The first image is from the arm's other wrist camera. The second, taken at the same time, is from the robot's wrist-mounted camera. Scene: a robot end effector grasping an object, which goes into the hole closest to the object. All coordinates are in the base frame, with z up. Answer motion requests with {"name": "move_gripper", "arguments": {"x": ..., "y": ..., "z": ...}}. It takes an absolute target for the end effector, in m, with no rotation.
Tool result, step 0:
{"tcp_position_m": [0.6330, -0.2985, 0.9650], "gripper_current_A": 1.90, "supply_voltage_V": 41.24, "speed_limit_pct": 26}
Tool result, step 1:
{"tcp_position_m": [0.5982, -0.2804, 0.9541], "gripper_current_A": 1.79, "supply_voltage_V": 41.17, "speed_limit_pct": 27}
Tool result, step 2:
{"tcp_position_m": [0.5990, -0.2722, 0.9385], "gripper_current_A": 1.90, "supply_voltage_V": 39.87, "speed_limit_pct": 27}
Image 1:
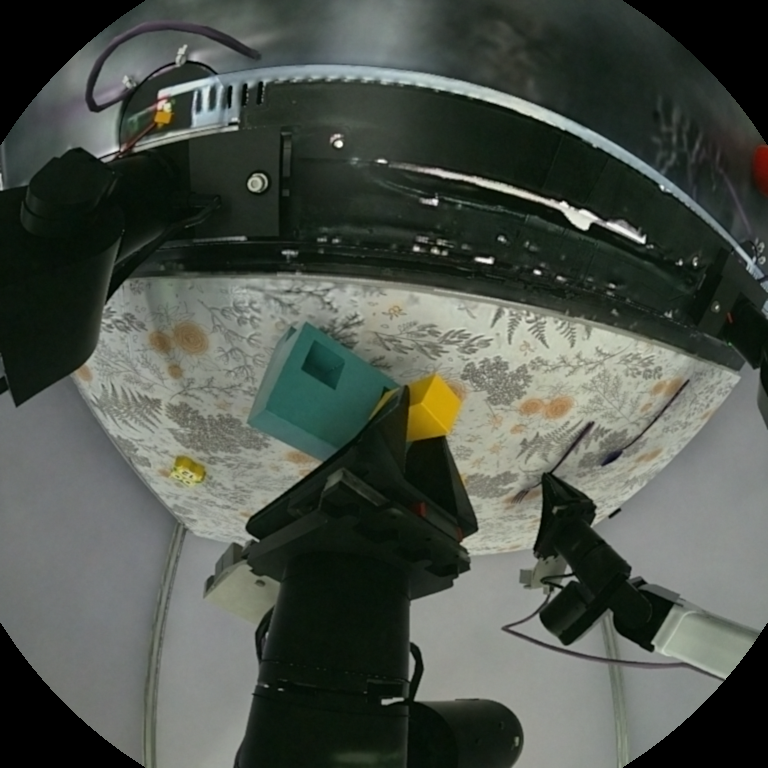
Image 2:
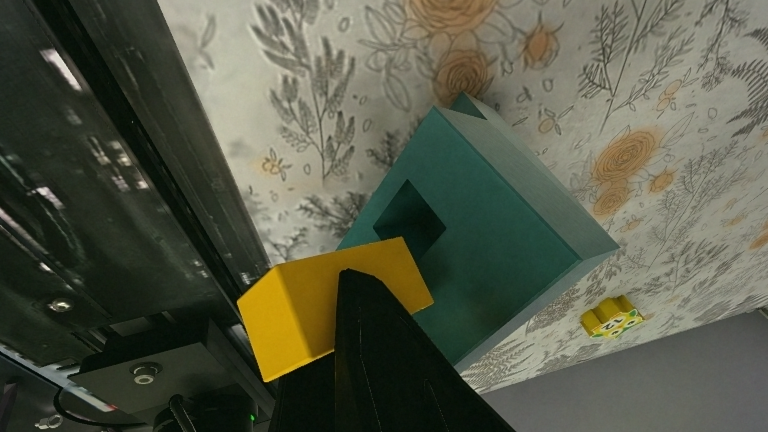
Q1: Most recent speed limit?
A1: 27%

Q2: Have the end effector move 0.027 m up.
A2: {"name": "move_gripper", "arguments": {"x": 0.5990, "y": -0.2722, "z": 0.9655}}

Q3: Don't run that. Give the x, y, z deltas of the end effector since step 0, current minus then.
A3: [-0.0340, 0.0263, -0.0265]
